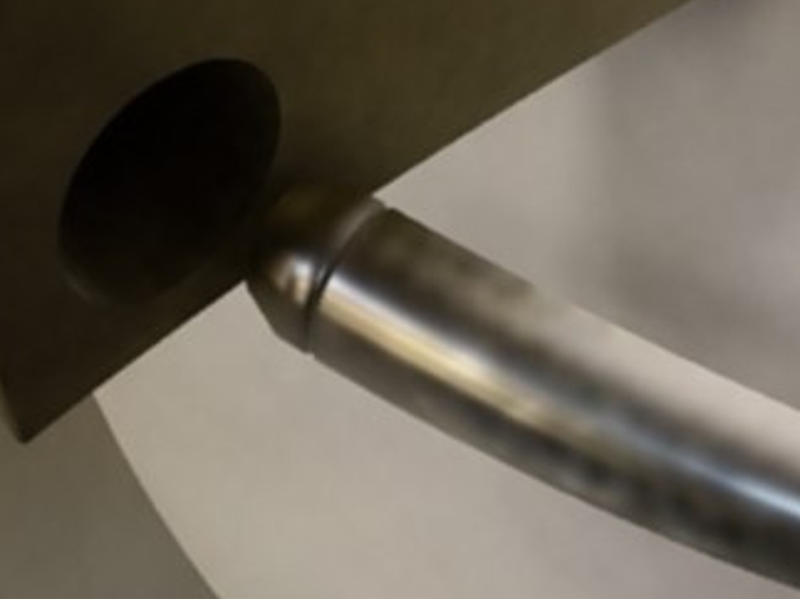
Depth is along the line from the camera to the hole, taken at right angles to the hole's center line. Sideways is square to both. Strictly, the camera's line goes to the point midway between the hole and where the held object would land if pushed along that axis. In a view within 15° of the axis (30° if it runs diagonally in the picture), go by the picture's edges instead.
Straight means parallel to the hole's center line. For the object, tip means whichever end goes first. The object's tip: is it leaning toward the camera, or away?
toward
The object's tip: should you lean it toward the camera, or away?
away
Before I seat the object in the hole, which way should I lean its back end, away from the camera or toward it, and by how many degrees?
Toward the camera, by 5 degrees.
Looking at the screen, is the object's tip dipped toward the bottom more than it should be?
Yes
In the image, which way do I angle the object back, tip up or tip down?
Tip up
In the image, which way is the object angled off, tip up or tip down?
Tip down
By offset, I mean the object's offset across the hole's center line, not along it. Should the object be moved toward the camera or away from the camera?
toward the camera
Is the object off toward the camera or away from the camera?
away from the camera
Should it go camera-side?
Yes.
